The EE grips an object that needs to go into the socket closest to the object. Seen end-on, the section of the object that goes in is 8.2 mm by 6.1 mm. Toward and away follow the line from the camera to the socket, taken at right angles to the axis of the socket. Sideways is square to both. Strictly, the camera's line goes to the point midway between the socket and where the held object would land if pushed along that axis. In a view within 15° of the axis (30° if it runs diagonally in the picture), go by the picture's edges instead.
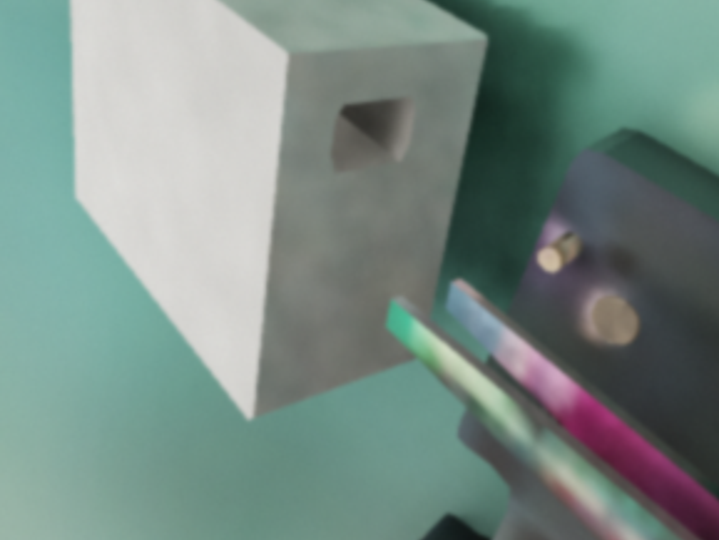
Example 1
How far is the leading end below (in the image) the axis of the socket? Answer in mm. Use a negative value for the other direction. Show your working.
Leading end at (423, 301), socket at (373, 134)
Gap along the axis ≈ 15.1 mm
Pushed straight in, it lands at (338, 223)
Its miss has a component of 90.8 px down in the image
Scale that way ≈ 9.77 px/mm
Offset = 90.8 / 9.77 = 9.3 mm
So: 9.3
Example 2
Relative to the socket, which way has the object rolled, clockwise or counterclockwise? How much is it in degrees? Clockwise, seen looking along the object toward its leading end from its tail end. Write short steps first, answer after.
Across its leading end, its midline runs from (420, 315) to (426, 287)
Matched to the socket, that would run from (421, 315) to (426, 287)
So it's rolled about 0°
So: 0 deg
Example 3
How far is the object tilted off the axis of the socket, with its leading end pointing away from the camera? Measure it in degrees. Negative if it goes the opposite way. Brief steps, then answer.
Leading end at (423, 301)
20 mm back along its center line: (571, 433)
If it were straight, that would be at (569, 434)
The difference has a component of 1.2 px away from the camera
At about 5.19 px/mm, that's 1.2 / 5.19 = 0.2 mm
Its tail end leans asin(0.2 / 20) = 1° that way, so its leading end points towards the camera
So: -1
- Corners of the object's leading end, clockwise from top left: (391, 298), (459, 277), (453, 304), (385, 327)
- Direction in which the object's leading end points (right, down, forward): [-0.66, -0.49, 0.57]
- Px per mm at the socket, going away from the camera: 7.2
